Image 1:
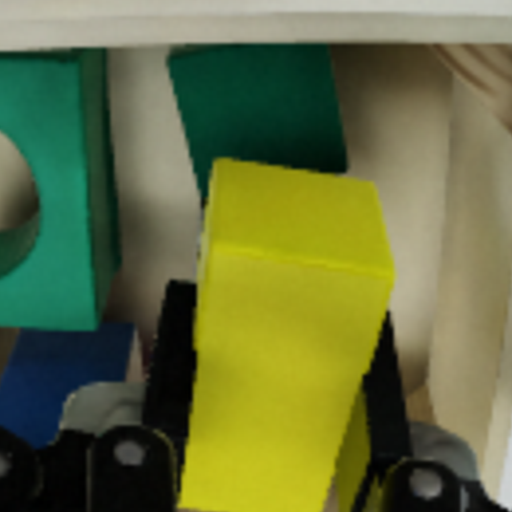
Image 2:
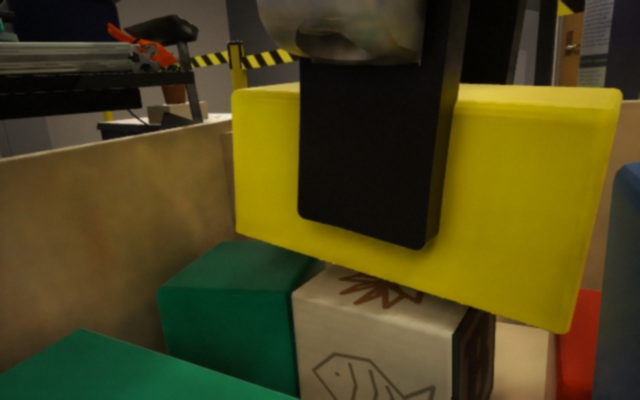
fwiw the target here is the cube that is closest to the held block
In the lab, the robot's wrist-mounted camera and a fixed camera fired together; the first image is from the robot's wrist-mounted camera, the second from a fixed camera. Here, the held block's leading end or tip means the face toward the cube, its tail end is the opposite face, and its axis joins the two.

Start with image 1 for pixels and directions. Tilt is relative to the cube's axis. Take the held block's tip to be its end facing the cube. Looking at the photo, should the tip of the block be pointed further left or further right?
It should be pointed further left.

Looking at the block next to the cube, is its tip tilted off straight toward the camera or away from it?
Its tip is tilted off toward the camera.

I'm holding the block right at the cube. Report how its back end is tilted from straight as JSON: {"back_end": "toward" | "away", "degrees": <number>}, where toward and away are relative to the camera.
{"back_end": "away", "degrees": 5}
